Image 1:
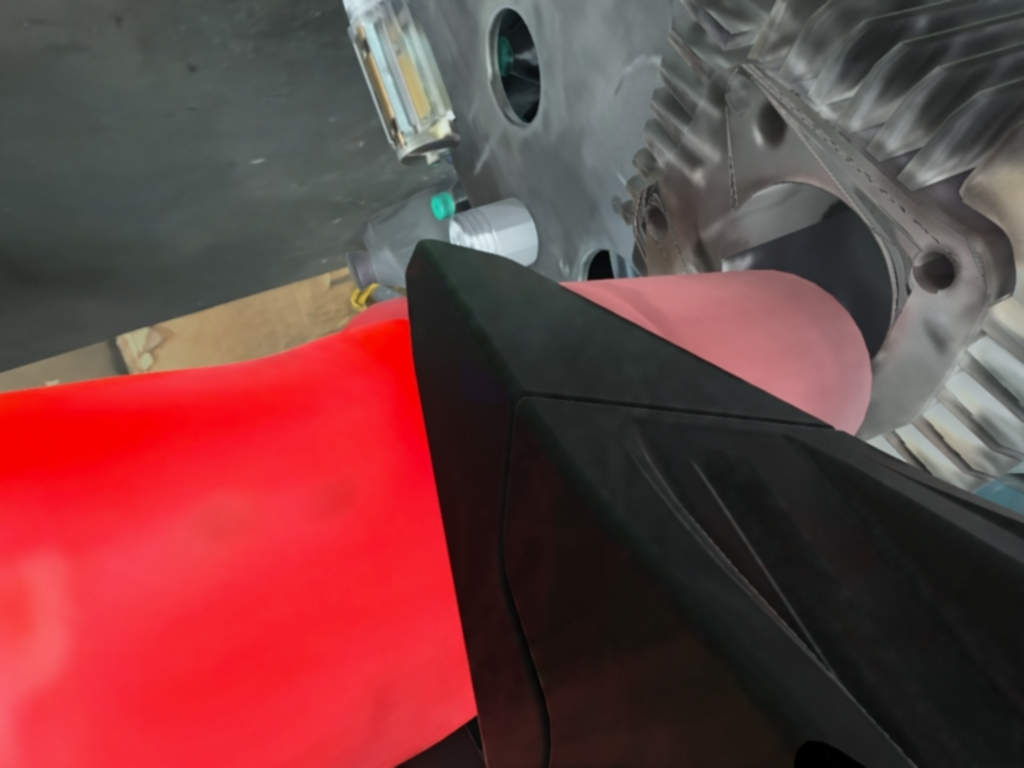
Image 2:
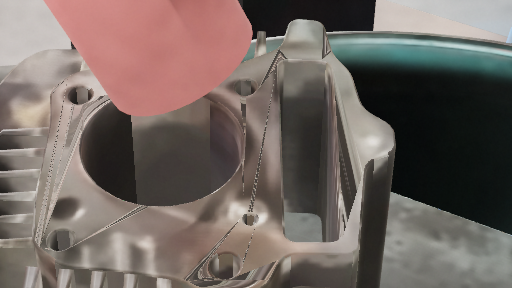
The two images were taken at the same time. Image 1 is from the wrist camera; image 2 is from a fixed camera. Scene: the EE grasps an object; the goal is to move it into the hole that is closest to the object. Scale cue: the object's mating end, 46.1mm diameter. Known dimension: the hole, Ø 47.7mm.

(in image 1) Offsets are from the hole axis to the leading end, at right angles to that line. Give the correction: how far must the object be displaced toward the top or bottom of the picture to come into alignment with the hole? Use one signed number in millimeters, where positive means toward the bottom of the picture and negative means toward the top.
-14.7 mm

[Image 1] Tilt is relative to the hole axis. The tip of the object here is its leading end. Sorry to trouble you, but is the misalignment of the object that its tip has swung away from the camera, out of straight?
Yes

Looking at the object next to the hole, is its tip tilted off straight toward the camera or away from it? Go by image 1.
Its tip is tilted off away from the camera.

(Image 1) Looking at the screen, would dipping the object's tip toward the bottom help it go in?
No

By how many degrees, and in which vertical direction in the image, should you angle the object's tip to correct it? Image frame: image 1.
3° up
